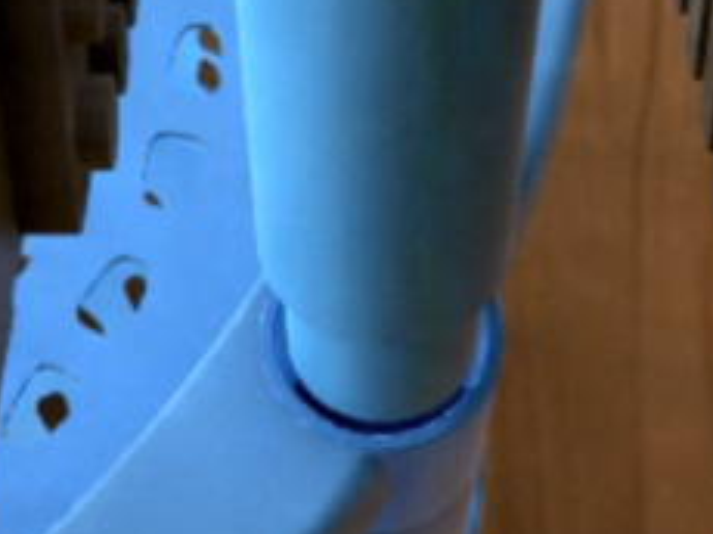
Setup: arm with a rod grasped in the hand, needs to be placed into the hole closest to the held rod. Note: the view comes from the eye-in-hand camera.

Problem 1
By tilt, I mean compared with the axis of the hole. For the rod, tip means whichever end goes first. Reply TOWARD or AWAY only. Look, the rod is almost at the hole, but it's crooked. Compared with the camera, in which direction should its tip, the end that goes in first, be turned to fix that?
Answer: AWAY

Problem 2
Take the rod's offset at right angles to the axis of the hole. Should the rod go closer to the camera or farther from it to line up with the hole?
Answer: Farther

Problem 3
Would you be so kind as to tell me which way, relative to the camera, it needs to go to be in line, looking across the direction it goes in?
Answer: Away from the camera
